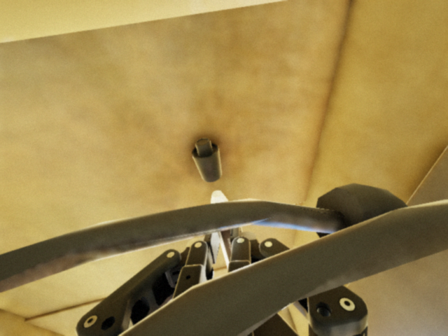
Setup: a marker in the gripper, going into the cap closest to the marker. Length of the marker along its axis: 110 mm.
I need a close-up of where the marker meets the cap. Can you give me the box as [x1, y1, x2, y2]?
[160, 150, 260, 250]
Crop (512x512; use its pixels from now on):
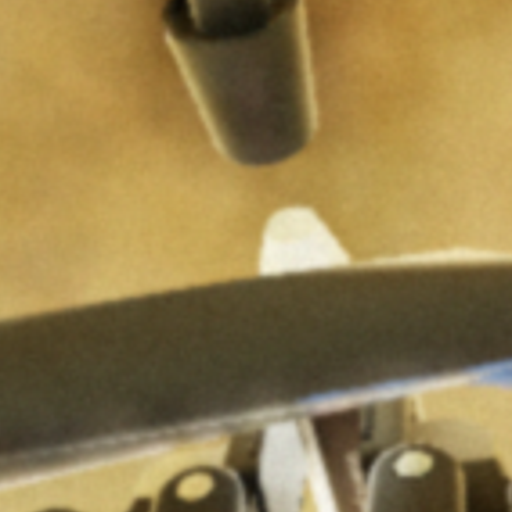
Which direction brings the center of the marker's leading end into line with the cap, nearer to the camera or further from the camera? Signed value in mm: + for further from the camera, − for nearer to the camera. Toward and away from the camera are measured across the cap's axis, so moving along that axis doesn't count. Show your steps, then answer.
Leading end at (291, 225), cap at (265, 130)
Gap along the axis ≈ 12.0 mm
Pushed straight in, it lands at (275, 167)
Its miss has a component of 38.6 px nearer to the camera
Scale that way ≈ 4.49 px/mm
Offset = 38.6 / 4.49 = 8.6 mm
Answer: 8.6
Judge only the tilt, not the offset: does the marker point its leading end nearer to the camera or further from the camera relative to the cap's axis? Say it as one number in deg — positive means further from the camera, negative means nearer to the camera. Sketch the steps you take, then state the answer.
Leading end at (291, 225)
50 mm back along its center line: (346, 431)
If it were straight, that would be at (343, 411)
The difference has a component of 21.3 px nearer to the camera
At about 4.9 px/mm, that's 21.3 / 4.9 = 4.3 mm
Its rear end leans asin(4.3 / 50) = 5° that way, so its leading end points further from the camera
Answer: 5
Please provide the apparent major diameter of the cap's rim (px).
99 px
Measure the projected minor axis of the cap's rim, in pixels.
63 px
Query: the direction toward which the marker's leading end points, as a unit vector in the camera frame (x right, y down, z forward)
[-0.17, -0.82, -0.55]
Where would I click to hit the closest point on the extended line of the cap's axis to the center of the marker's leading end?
(281, 187)
